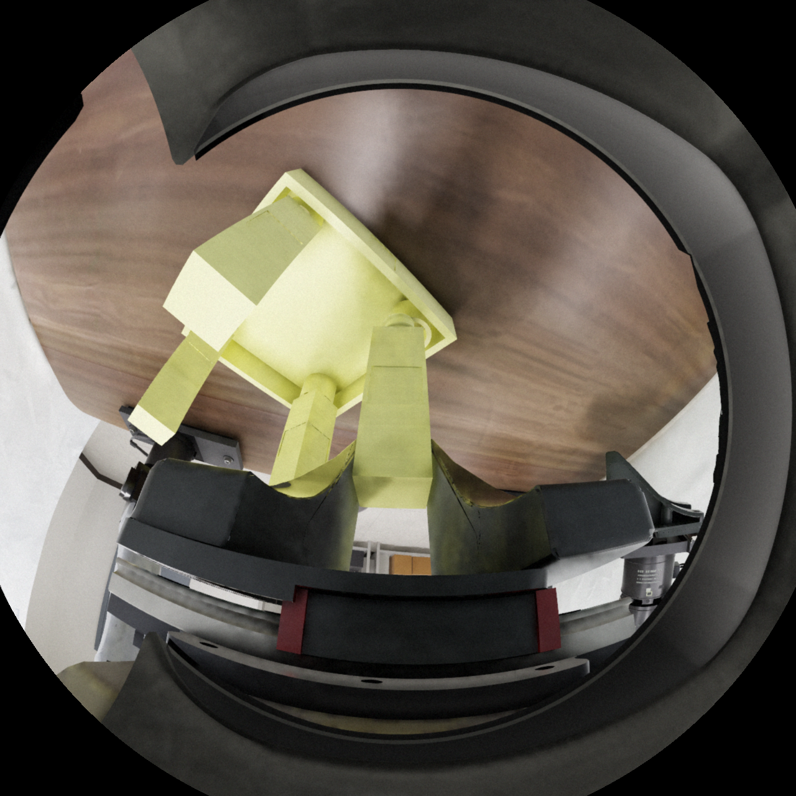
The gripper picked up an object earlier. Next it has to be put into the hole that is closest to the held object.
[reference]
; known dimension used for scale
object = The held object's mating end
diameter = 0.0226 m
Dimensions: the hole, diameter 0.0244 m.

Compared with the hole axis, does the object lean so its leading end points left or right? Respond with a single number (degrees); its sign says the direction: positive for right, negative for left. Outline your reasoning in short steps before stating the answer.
Leading end at [399, 324]
50 mm back along its center line: [397, 372]
If it were straight, that would be at [398, 372]
The difference has a component of 0.7 px left
At about 1.78 px/mm, that's 0.7 / 1.78 = 0.4 mm
Its back end leans asin(0.4 / 50) = 0° that way
Answer: 0

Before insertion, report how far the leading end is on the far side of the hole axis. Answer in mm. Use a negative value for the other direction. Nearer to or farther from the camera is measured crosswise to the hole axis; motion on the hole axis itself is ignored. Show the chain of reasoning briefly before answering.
Leading end at [399, 324], hole at [409, 335]
Gap along the axis ≈ 4.1 mm
Pushed straight in, it lands at [399, 321]
Its miss has a component of 14.2 px toward the camera
Scale that way ≈ 1.17 px/mm
Offset = 14.2 / 1.17 = 12.1 mm
Answer: -12.1

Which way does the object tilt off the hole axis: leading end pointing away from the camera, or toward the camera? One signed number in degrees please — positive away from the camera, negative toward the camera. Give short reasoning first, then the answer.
If it were straight, the object would be seen about 32° from end-on
It's seen about 32° from end-on
Its back end leans 32 - 32 = 0°
Answer: 0

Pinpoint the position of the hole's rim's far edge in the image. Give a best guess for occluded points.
[409, 349]

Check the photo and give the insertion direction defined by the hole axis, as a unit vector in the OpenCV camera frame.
[0.02, -0.72, 0.69]

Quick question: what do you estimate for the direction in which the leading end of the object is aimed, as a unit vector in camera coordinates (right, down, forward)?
[0.02, -0.72, 0.69]

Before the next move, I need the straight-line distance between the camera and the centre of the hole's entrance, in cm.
22.1 cm

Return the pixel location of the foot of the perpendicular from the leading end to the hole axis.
[409, 338]
